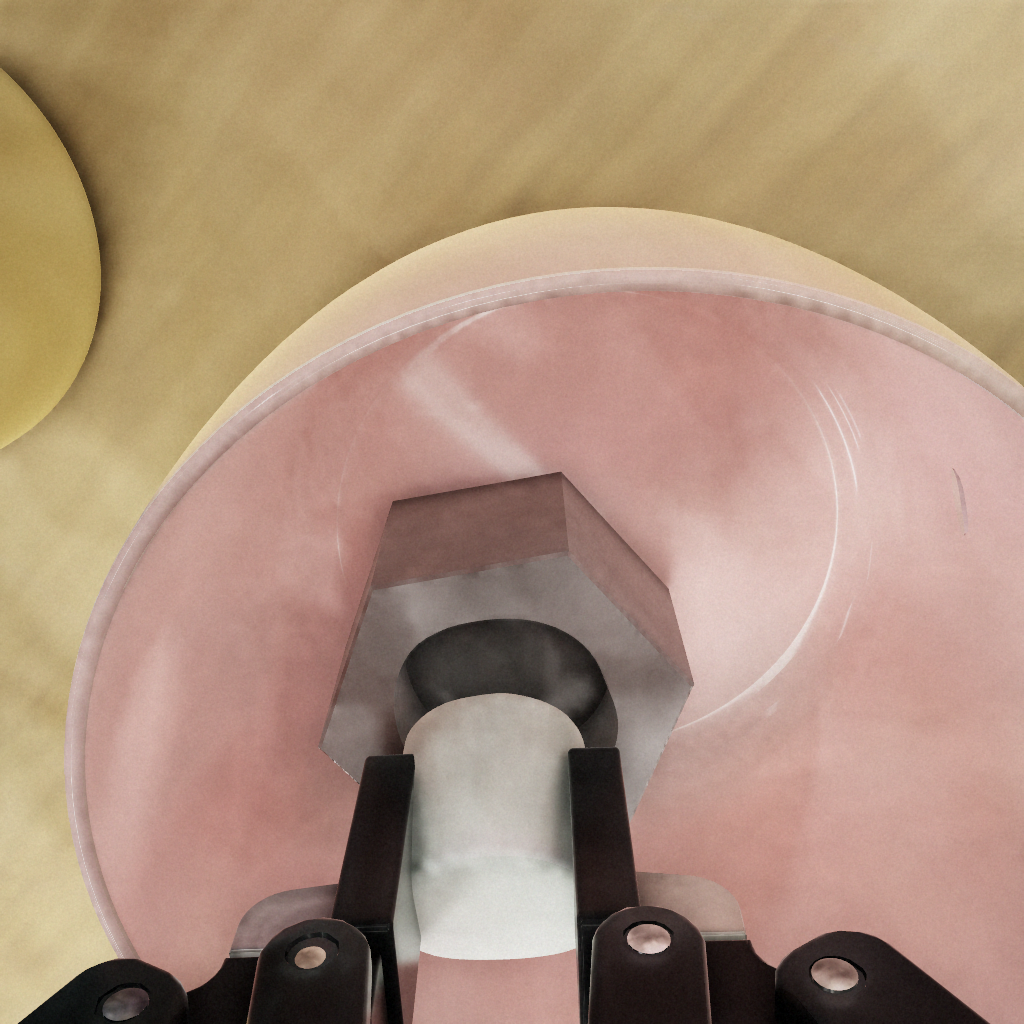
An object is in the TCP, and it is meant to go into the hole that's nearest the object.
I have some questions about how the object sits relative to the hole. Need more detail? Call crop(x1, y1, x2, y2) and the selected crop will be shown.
crop(260, 410, 820, 970)
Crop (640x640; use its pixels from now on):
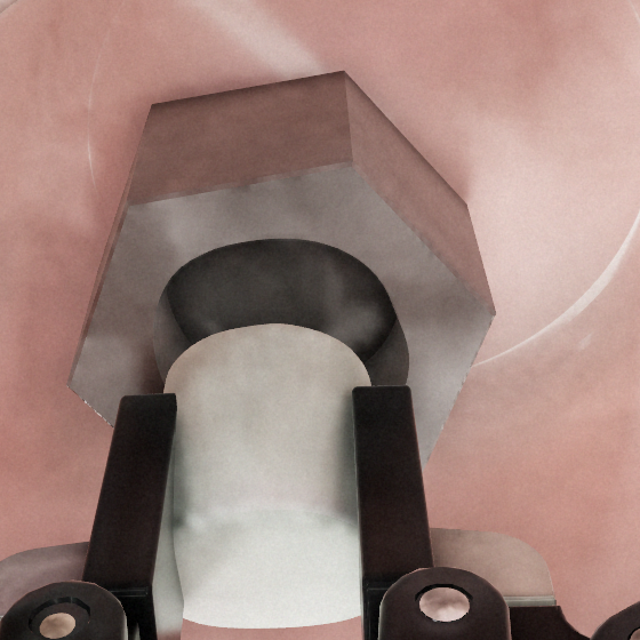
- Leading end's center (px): (271, 383)
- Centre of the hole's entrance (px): (278, 352)
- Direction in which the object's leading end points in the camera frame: [-0.01, -0.66, 0.75]
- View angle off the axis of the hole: 32.6°
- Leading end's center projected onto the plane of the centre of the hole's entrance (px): (271, 367)

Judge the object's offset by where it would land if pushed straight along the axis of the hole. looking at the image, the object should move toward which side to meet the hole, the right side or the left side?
the right side

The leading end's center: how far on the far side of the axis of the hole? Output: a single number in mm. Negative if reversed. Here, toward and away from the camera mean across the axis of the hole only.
2.5

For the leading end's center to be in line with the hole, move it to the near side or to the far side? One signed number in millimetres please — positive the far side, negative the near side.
-2.5

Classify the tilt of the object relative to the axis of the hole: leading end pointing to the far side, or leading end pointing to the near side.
Near side

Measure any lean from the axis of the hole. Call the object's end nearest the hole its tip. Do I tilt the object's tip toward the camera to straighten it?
No.
